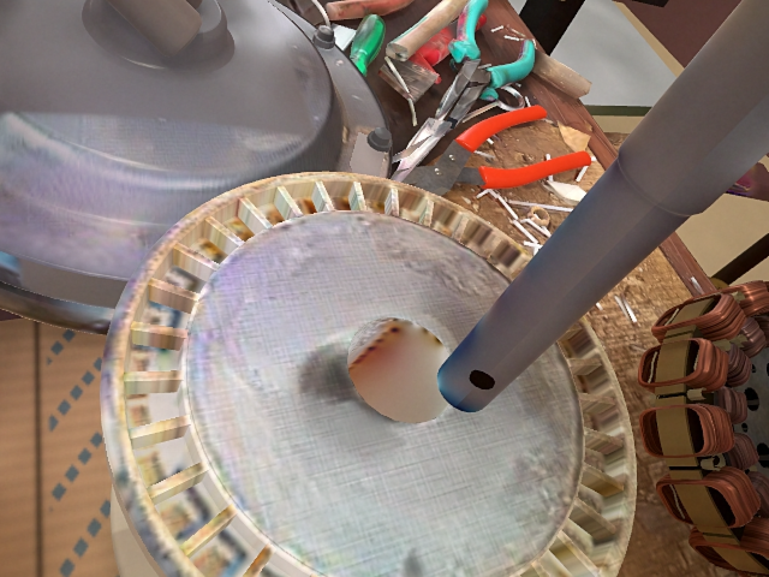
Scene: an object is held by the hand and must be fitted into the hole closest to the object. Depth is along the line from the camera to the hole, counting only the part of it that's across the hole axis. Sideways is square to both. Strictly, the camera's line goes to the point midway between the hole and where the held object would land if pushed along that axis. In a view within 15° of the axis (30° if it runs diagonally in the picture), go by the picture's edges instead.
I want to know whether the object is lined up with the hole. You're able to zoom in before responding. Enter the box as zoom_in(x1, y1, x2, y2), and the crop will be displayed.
zoom_in(270, 157, 690, 577)
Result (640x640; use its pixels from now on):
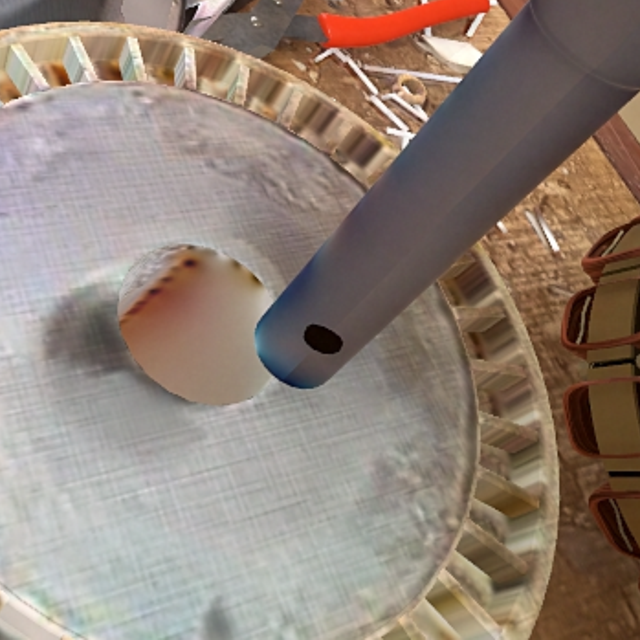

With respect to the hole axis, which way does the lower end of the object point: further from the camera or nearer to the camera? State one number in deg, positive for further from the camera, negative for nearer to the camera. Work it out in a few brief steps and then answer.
Lower end at (294, 348)
50 mm back along its center line: (484, 148)
If it were straight, that would be at (489, 153)
The difference has a component of 0.1 px further from the camera
At about 5.15 px/mm, that's 0.1 / 5.15 = 0.0 mm
Its upper end leans asin(0.0 / 50) = 0° that way
So: 0

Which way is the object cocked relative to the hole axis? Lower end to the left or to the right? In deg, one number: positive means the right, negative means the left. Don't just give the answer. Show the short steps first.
Lower end at (294, 348)
50 mm back along its center line: (484, 148)
If it were straight, that would be at (489, 153)
The difference has a component of 6.6 px to the left
At about 9.02 px/mm, that's 6.6 / 9.02 = 0.7 mm
Its upper end leans asin(0.7 / 50) = 1° that way, so its lower end points to the right
So: 1

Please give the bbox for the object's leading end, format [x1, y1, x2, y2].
[253, 308, 335, 390]

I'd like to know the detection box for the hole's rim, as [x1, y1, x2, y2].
[117, 244, 284, 405]

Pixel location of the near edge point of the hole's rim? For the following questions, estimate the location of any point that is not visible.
(149, 377)

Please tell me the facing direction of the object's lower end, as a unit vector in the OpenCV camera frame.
[-0.33, 0.58, 0.75]

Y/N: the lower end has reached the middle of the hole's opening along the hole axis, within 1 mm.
yes

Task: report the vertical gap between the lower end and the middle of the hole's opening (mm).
0.2 mm

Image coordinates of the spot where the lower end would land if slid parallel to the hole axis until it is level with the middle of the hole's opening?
(293, 349)

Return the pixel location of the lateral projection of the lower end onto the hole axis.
(204, 319)
